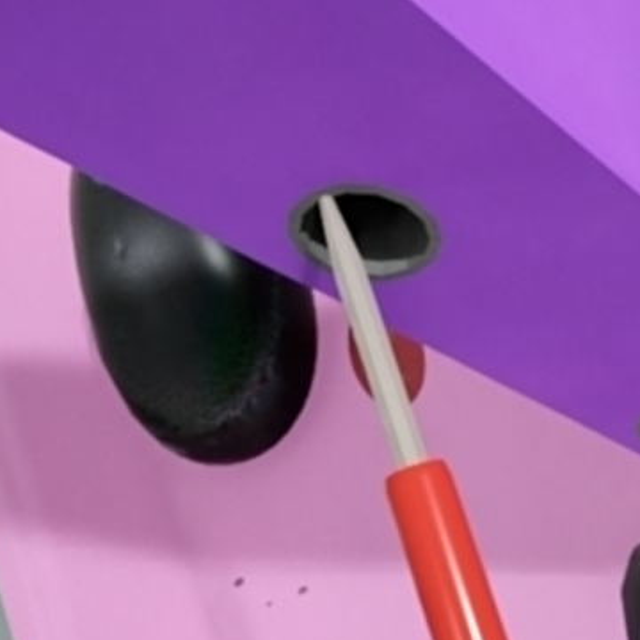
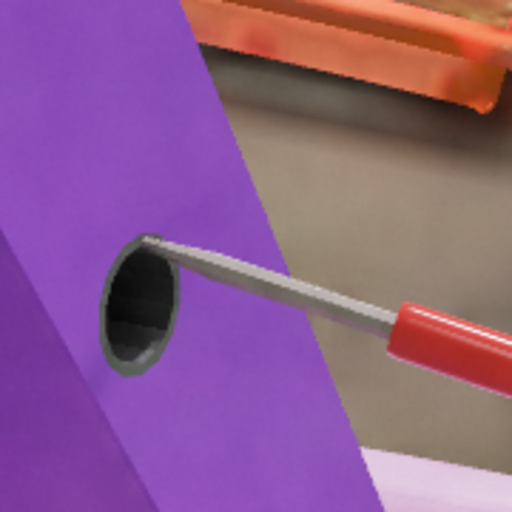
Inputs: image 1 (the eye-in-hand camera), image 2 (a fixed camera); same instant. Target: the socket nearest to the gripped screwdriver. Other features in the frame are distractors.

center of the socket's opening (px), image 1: (365, 236)
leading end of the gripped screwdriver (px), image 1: (325, 199)
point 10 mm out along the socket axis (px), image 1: (357, 339)
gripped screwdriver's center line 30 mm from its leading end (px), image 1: (451, 582)
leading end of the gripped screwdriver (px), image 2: (143, 242)
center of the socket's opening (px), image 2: (141, 305)
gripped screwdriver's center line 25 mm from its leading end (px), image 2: (429, 339)
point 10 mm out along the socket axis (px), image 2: (242, 323)
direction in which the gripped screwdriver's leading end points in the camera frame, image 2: [-0.94, -0.31, 0.10]
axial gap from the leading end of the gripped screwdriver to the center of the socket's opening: 1.1 mm
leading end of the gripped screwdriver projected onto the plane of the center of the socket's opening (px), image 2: (132, 240)
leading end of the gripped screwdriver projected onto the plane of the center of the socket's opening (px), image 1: (326, 188)
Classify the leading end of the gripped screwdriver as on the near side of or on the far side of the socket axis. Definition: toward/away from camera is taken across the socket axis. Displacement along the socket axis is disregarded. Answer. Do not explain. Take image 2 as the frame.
near side
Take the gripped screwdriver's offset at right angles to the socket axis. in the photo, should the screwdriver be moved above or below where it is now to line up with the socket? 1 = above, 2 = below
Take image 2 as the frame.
2
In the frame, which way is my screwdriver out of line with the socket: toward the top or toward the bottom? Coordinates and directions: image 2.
top
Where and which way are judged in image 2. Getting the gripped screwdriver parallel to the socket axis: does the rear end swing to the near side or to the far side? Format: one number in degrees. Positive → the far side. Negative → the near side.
-20
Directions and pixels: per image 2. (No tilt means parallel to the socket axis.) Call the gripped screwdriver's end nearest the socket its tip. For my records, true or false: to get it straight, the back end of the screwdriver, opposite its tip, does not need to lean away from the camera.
True
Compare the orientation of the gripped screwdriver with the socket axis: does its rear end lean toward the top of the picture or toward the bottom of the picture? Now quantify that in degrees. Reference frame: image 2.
down, 9°
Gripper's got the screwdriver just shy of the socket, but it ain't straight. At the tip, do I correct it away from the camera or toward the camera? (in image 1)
Away
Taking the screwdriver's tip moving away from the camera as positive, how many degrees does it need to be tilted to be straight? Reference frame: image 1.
9°
